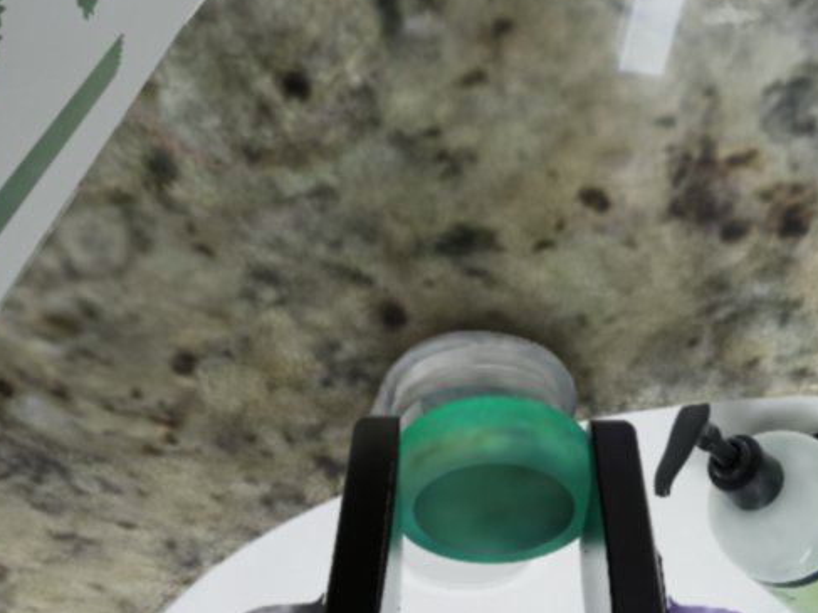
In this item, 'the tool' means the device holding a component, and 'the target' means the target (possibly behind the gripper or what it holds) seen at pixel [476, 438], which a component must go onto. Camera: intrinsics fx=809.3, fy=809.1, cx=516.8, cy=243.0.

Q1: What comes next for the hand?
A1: Shift the component 2.7 mm left and 1.8 mm towards the camera. Then guide it straight on.
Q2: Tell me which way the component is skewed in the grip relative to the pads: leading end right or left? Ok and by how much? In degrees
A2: 0°
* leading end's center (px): [494, 459]
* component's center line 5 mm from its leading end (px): [494, 487]
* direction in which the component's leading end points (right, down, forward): [-0.03, -0.64, 0.77]
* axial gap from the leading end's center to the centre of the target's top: 2.6 mm
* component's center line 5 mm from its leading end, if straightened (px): [493, 487]
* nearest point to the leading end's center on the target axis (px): [476, 452]
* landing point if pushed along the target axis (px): [494, 445]
